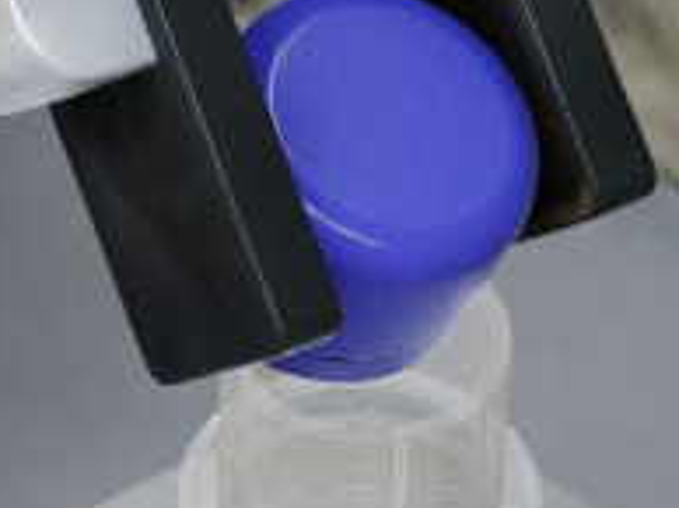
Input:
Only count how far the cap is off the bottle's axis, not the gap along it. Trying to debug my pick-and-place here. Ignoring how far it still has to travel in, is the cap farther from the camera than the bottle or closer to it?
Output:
Farther

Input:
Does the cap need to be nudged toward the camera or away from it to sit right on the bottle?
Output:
Toward it

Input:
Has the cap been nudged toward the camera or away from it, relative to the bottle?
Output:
Away from it

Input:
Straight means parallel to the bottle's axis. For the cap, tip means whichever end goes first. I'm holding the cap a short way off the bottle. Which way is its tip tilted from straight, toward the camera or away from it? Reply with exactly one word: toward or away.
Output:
away

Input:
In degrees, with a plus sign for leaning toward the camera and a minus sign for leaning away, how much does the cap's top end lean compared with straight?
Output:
+12°

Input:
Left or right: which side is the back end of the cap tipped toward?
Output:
Right

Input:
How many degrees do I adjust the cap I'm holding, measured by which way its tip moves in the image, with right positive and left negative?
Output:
20°

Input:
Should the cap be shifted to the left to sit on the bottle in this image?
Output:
No

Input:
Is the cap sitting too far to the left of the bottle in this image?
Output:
Yes
